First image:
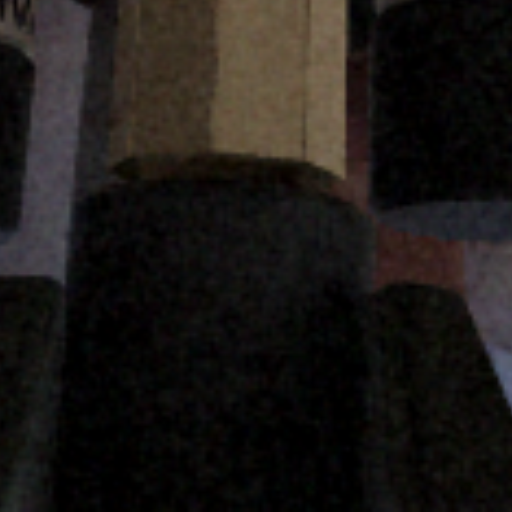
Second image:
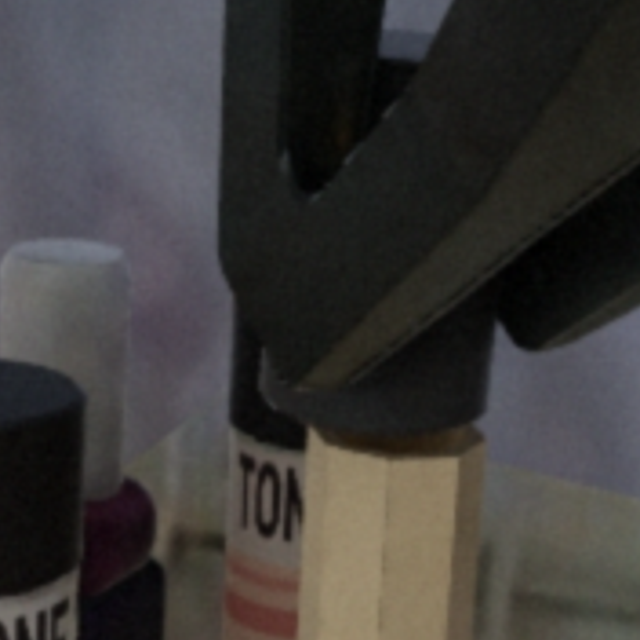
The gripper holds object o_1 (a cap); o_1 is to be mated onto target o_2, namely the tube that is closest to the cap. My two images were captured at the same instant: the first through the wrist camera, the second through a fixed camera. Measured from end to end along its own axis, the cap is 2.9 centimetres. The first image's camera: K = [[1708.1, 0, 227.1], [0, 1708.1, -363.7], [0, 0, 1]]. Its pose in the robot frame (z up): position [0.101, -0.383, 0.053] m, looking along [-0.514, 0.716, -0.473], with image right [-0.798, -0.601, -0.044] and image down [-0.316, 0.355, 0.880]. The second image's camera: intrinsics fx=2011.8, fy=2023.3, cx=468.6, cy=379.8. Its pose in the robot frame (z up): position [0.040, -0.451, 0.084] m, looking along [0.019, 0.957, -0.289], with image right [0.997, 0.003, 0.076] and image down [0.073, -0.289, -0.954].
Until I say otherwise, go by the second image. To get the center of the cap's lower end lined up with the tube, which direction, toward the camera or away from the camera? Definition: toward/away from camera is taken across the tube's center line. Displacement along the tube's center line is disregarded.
toward
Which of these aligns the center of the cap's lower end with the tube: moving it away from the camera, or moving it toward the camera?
toward
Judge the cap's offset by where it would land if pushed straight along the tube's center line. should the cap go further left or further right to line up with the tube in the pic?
further right
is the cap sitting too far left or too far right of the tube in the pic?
too far left
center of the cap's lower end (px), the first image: (223, 207)
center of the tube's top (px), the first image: (226, 176)
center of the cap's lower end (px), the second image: (373, 403)
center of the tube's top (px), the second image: (397, 430)
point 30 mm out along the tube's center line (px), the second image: (423, 53)
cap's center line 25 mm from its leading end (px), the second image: (399, 95)
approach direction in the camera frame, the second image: [-0.08, 0.95, 0.29]
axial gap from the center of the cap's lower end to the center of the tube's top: 1.2 mm
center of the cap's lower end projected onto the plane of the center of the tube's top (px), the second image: (372, 417)
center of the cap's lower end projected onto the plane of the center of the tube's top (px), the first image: (224, 187)
